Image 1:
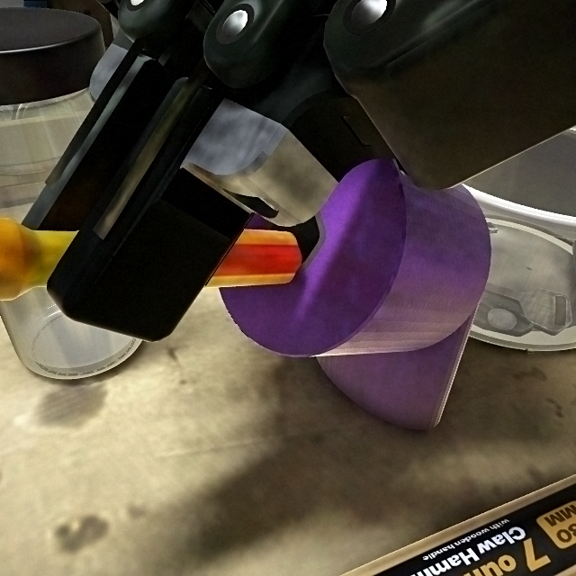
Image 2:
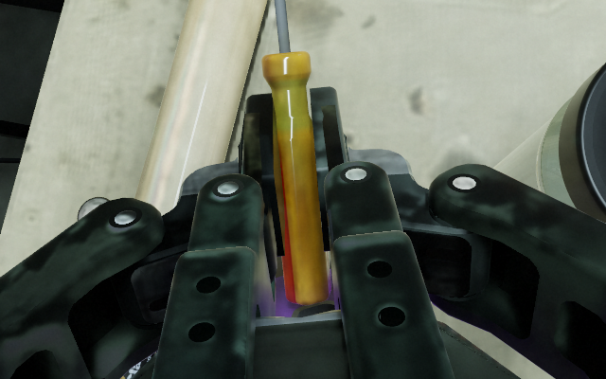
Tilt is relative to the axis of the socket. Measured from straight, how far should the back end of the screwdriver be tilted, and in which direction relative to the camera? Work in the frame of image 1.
2°, toward the camera
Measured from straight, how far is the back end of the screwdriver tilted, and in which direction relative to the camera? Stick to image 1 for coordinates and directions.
2°, away from the camera
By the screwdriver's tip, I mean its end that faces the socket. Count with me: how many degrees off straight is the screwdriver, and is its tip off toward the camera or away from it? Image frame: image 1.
2 degrees, toward the camera.
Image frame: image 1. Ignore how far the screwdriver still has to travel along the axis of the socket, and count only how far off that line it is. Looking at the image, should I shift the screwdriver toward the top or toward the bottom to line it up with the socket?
Shift it toward the top of the image.
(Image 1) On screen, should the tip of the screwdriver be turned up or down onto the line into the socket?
down
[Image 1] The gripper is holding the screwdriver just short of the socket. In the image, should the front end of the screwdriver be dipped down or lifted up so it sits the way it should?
down
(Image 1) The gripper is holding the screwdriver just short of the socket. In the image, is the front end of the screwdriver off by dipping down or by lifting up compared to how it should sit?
up
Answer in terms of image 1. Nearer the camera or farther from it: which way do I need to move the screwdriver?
Farther from it.
